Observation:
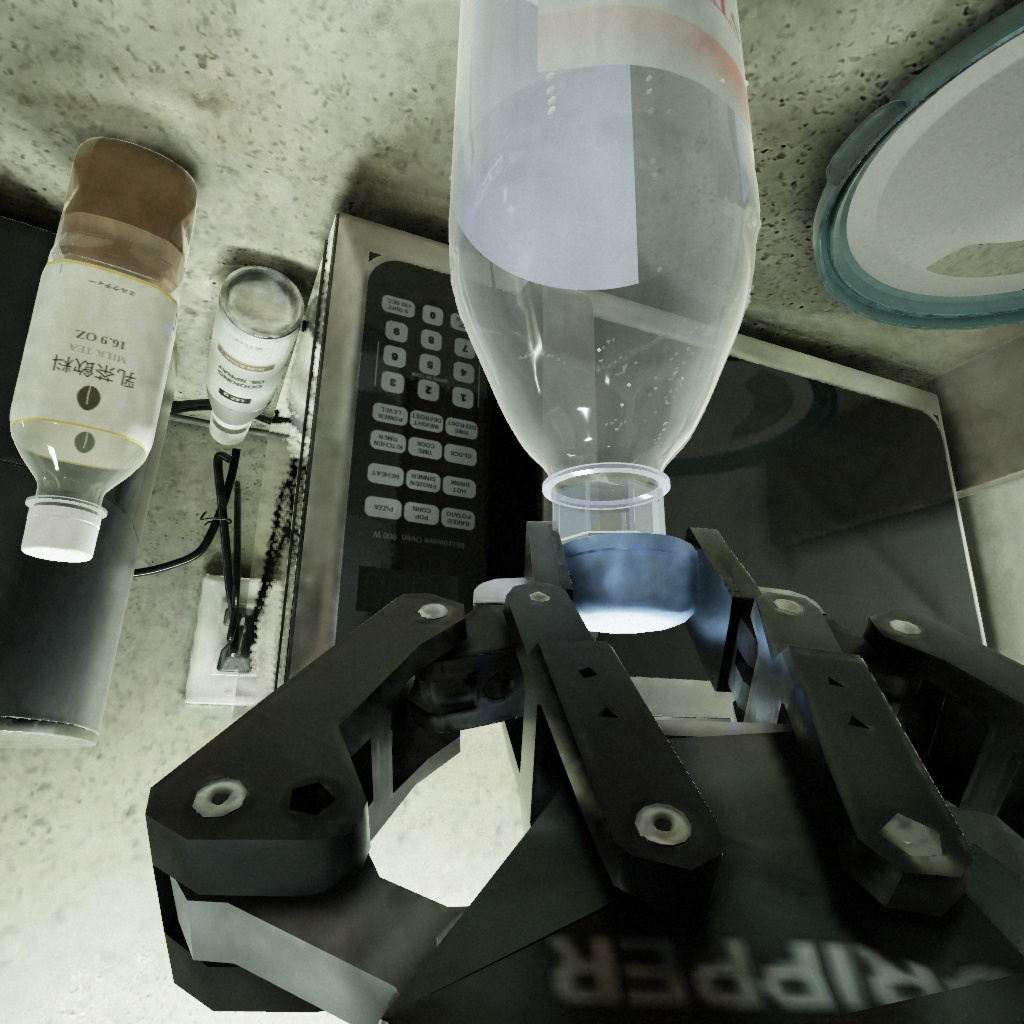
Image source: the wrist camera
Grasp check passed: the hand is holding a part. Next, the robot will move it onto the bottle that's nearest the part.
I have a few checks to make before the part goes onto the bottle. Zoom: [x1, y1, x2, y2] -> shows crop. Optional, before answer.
[520, 390, 790, 660]
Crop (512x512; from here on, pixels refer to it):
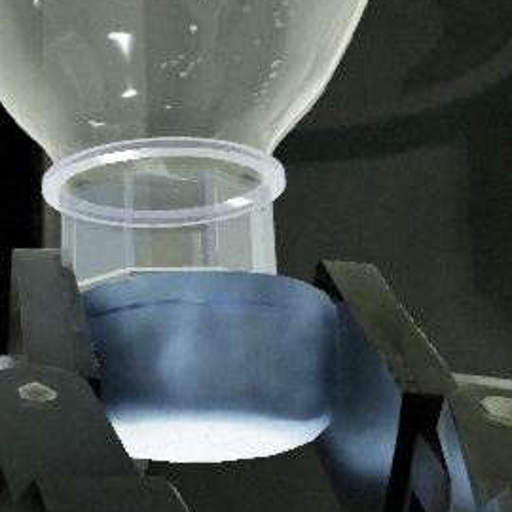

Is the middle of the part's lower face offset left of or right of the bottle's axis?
Right

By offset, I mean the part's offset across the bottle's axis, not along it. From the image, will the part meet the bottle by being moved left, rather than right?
Yes

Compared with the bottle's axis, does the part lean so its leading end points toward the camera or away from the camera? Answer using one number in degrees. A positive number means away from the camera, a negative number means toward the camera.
3

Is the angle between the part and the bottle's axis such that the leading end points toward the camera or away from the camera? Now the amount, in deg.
Away, 3 deg

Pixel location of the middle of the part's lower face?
(195, 310)

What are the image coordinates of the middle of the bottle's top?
(167, 297)

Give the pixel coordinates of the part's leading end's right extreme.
(332, 306)

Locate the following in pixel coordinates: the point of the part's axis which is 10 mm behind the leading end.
(198, 390)

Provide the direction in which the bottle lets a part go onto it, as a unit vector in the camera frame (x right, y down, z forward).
[0.02, -0.95, 0.31]

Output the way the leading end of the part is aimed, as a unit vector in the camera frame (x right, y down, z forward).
[0.02, -0.93, 0.36]

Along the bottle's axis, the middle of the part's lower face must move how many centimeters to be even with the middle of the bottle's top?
0.16 cm

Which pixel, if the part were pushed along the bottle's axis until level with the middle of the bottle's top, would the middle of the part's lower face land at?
(194, 297)

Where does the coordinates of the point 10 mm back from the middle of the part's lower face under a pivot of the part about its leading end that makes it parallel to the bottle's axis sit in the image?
(197, 391)
